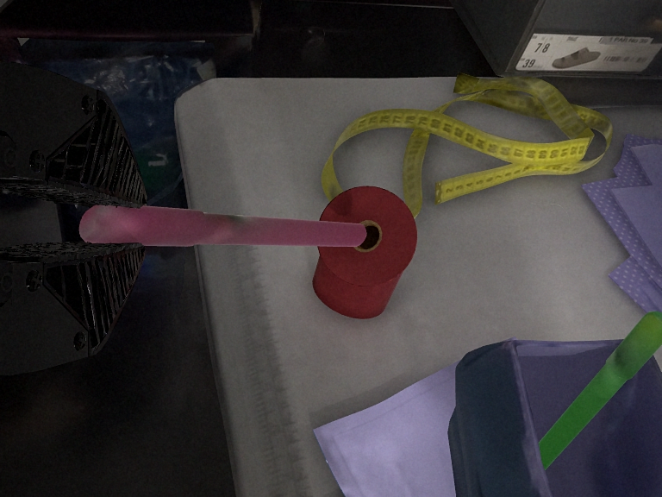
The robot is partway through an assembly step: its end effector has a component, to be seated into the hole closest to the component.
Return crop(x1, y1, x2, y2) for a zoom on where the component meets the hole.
crop(300, 180, 400, 280)
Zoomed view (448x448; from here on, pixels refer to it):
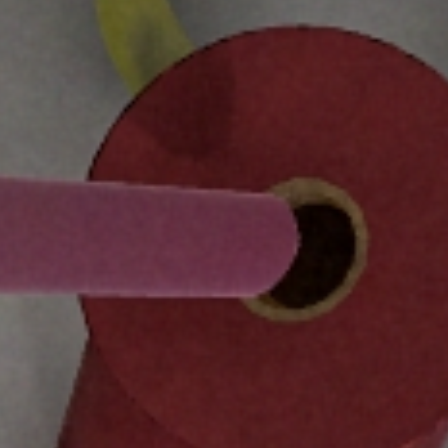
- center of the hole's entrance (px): [297, 250]
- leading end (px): [273, 244]
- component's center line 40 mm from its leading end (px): [36, 231]
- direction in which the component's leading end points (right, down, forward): [0.60, 0.01, 0.80]
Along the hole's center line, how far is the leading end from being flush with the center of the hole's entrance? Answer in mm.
Can't tell exactly when looking along the axis: roughly 0 to 22 mm. A look from the side would settle it.
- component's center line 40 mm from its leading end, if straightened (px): [248, 233]
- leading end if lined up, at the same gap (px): [290, 247]
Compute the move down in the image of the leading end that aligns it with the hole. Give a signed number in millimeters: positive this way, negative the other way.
0
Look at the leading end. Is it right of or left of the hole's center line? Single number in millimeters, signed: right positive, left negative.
-2
